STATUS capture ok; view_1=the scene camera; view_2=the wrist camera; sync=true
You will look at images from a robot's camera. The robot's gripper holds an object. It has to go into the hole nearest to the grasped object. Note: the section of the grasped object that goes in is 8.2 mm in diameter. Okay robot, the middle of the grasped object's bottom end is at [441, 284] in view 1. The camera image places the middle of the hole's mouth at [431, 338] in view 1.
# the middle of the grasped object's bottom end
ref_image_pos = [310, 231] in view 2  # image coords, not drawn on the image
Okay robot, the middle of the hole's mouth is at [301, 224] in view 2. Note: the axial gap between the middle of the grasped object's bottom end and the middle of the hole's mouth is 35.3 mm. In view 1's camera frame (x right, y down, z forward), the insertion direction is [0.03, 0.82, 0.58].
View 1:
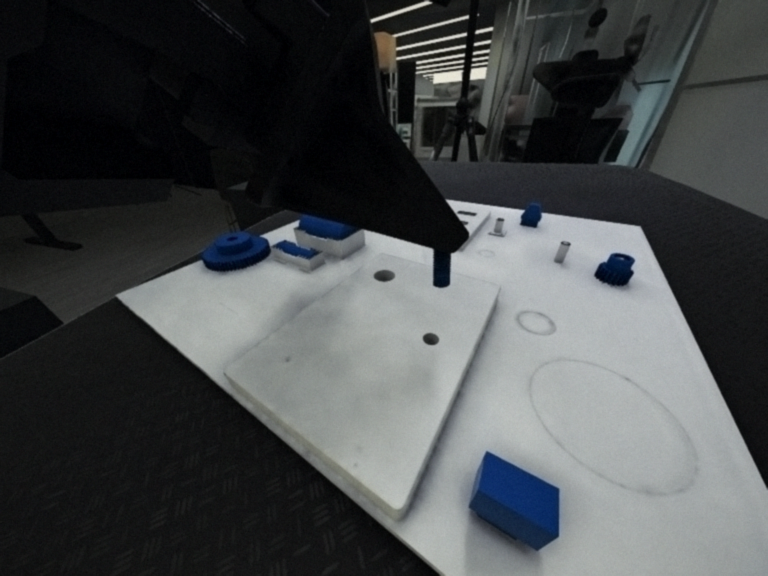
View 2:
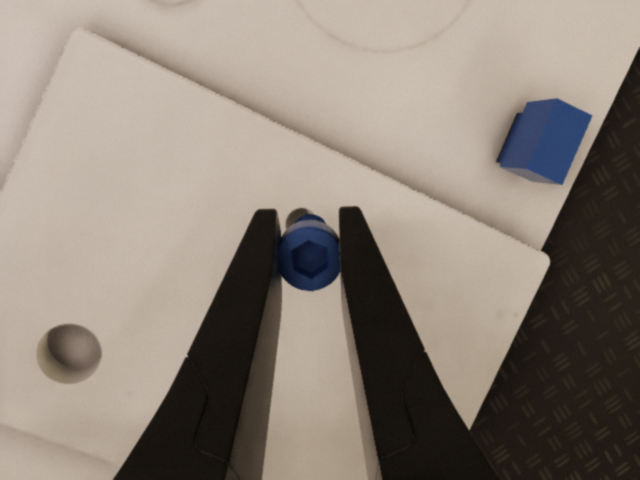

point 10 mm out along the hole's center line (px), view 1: [432, 325]
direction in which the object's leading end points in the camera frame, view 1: [0.08, 0.90, 0.43]
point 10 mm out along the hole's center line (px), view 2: [307, 228]
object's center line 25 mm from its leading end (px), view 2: [309, 256]
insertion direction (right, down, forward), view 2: [-0.17, -0.13, 0.98]
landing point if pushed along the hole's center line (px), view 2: [290, 215]
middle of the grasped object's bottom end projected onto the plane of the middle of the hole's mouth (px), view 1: [435, 334]

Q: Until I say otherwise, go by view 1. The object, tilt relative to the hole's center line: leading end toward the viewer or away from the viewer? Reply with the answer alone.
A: toward

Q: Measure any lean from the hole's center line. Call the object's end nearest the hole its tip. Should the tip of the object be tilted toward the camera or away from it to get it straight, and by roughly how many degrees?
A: Away from the camera, 9°

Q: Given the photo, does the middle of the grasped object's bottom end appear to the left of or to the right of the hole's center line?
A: right

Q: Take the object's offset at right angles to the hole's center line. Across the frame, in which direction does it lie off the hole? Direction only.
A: right

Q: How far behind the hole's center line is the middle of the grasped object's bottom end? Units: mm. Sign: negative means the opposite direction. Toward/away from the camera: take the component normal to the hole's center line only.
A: 3.6

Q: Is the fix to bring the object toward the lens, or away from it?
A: Toward the lens, 3.6 mm.

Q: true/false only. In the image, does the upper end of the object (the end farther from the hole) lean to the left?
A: true

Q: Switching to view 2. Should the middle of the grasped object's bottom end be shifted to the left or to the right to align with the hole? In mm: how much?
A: right, 3.3 mm

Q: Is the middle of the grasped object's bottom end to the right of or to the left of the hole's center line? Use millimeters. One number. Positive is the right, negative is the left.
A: -3.3

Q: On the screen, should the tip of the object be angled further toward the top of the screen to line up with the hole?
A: No

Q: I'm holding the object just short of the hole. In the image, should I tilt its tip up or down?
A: Down
